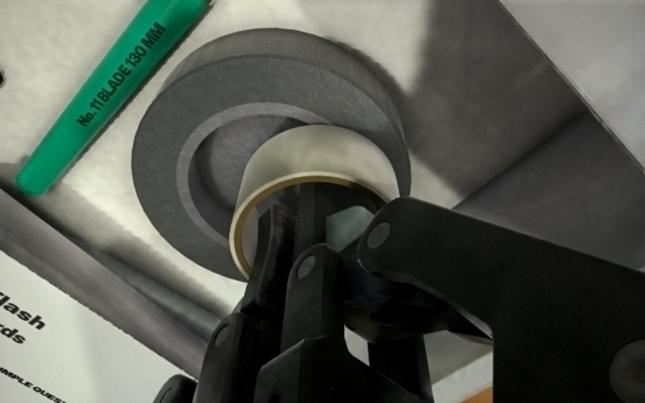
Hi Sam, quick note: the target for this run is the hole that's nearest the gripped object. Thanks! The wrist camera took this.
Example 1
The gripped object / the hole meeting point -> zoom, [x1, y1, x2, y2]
[70, 0, 460, 390]
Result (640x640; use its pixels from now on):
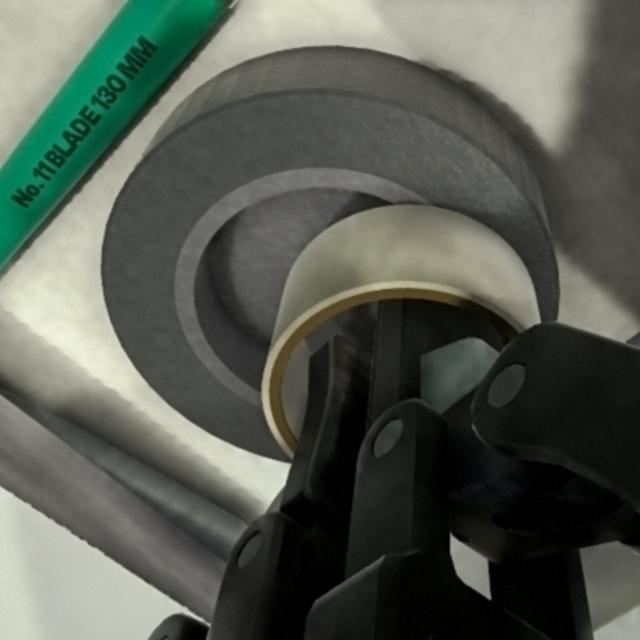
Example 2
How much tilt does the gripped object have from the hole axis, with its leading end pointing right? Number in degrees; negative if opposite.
0
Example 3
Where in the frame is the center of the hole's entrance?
(331, 310)
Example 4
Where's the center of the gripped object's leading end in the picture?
(409, 318)
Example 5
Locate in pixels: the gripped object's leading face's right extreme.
(534, 330)
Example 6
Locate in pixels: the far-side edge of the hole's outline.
(324, 412)
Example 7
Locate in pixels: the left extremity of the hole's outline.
(193, 296)
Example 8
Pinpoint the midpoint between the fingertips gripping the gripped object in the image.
(410, 342)
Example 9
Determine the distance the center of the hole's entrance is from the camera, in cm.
15.4 cm
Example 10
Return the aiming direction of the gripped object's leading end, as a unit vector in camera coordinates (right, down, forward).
[0.01, -0.58, 0.81]
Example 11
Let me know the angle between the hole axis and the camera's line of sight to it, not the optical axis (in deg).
36
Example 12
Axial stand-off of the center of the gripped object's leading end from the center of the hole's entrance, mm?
2.1 mm
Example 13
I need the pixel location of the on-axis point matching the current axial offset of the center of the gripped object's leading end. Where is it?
(330, 317)
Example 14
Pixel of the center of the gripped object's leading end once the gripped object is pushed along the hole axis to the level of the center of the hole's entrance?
(409, 311)
